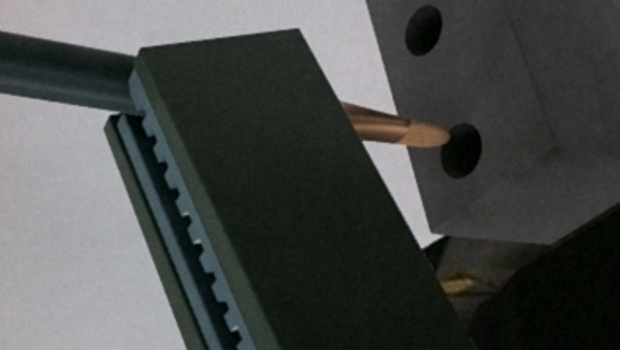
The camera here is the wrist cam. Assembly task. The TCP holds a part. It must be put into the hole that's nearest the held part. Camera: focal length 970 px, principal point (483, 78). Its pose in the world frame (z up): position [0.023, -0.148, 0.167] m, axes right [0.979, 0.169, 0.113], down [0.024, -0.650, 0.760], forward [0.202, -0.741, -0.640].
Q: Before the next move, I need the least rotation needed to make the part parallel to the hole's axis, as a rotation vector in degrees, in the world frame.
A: [2, 9, -12]

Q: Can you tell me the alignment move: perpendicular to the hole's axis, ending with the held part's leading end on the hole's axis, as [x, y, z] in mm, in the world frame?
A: [0.8, 0.3, 2.3]

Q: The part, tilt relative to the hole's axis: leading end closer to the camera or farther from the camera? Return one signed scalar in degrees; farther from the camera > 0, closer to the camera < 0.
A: -15

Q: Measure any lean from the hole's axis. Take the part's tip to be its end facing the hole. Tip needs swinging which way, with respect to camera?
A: Away from the camera.

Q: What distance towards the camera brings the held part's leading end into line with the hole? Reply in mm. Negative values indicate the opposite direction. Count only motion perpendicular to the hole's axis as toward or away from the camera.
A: 2

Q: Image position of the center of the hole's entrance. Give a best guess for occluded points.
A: (460, 150)

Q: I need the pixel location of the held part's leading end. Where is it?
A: (448, 139)

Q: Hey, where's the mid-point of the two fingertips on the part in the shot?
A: (204, 83)

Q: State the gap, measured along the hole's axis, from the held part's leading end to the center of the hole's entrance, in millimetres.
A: 1

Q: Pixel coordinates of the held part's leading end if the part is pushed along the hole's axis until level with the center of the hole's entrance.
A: (454, 140)

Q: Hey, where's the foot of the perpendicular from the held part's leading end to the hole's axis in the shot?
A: (455, 149)

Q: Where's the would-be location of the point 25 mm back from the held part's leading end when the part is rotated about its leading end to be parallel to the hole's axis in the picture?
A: (324, 116)
